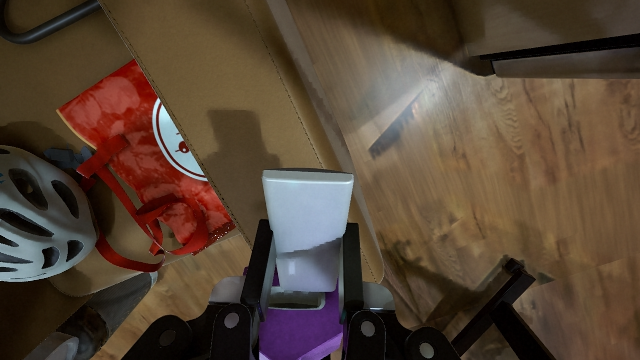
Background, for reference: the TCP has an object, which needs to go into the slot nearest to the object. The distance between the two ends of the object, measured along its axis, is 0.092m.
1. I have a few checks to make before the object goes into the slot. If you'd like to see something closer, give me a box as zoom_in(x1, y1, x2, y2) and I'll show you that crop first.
zoom_in(190, 140, 400, 350)
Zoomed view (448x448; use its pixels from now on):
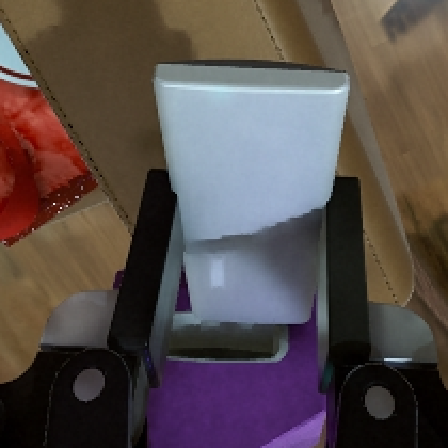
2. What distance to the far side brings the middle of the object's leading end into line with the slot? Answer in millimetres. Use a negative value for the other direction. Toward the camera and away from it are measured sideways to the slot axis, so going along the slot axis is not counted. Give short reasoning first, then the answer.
Leading end at [251, 311], slot at [212, 335]
Gap along the axis ≈ 5.5 mm
Pushed straight in, it lands at [252, 319]
Its miss has a component of 11.2 px to the far side
Scale that way ≈ 3.56 px/mm
Offset = 11.2 / 3.56 = 3.1 mm
=> -3.1
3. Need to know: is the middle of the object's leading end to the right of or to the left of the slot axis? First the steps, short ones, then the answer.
Leading end at [251, 311], slot at [212, 335]
Gap along the axis ≈ 5.5 mm
Pushed straight in, it lands at [252, 319]
Its miss has a component of 40.5 px right
Scale that way ≈ 3.61 px/mm
Offset = 40.5 / 3.61 = 11.2 mm
=> Right
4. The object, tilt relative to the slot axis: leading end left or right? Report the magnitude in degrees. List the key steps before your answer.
Leading end at [251, 311]
50 mm back along its center line: [251, 211]
If it were straight, that would be at [248, 210]
The difference has a component of 2.6 px right
At about 4.65 px/mm, that's 2.6 / 4.65 = 0.6 mm
Its back end leans asin(0.6 / 50) = 1° that way, so its leading end points left
=> Left, 1°
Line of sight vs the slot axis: 22°
